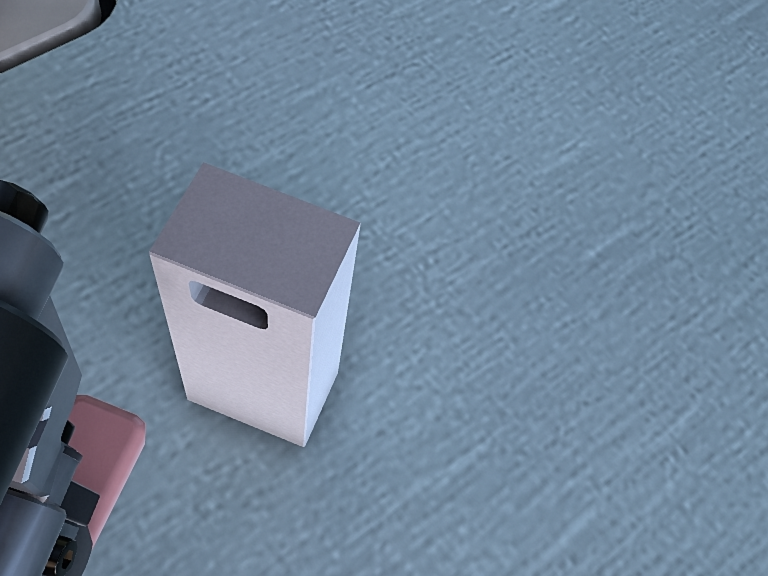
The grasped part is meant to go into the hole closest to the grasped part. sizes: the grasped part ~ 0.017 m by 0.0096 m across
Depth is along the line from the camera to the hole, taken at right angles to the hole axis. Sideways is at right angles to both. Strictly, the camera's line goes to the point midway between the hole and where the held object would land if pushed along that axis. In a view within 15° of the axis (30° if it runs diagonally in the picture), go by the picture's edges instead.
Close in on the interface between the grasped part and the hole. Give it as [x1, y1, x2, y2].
[0, 166, 410, 576]
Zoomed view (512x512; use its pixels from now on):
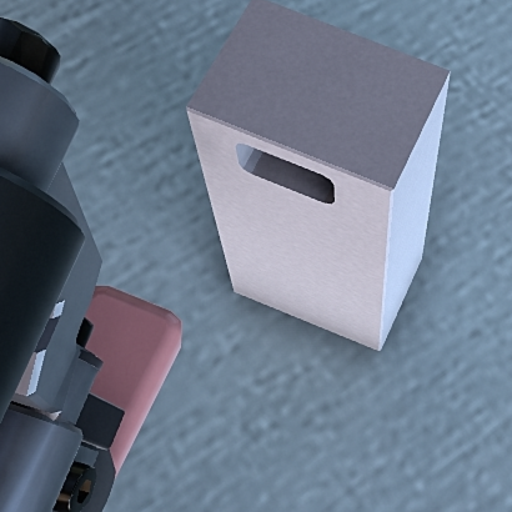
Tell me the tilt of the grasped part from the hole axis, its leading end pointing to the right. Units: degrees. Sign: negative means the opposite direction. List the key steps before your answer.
Leading end at (141, 304)
10 mm back along its center line: (111, 359)
If it were straight, that would be at (109, 359)
The difference has a component of 1.8 px to the right
At about 6.47 px/mm, that's 1.8 / 6.47 = 0.3 mm
Its back end leans asin(0.3 / 10) = 2° that way, so its leading end points to the left
Final answer: -2
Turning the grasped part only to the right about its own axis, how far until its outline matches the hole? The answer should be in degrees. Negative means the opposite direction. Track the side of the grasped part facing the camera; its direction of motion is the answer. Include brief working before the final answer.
Across its leading end, its midline runs from (96, 286) to (185, 322)
Matched to the hole, that would run from (96, 288) to (185, 320)
So it's rolled about 7° to the right
Final answer: -7
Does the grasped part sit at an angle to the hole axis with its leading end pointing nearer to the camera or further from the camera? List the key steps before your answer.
If it were straight, the grasped part would be seen about 77° from end-on
It's seen about 72° from end-on
Its back end leans 77 - 72 = 5° nearer to the camera, so its leading end points further from the camera
Final answer: Further
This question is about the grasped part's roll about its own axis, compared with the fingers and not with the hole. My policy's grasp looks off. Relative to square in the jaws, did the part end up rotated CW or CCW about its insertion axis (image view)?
CW
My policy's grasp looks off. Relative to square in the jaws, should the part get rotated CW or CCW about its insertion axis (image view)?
CCW
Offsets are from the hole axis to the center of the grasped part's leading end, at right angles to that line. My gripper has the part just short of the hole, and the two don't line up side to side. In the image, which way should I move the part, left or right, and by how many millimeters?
Right, 10.5 mm
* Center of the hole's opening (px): (285, 174)
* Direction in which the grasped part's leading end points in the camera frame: [0.30, -0.79, 0.53]
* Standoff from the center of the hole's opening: 31.3 mm
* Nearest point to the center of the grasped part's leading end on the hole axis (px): (201, 331)
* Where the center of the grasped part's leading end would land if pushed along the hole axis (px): (230, 148)
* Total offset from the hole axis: 10.6 mm
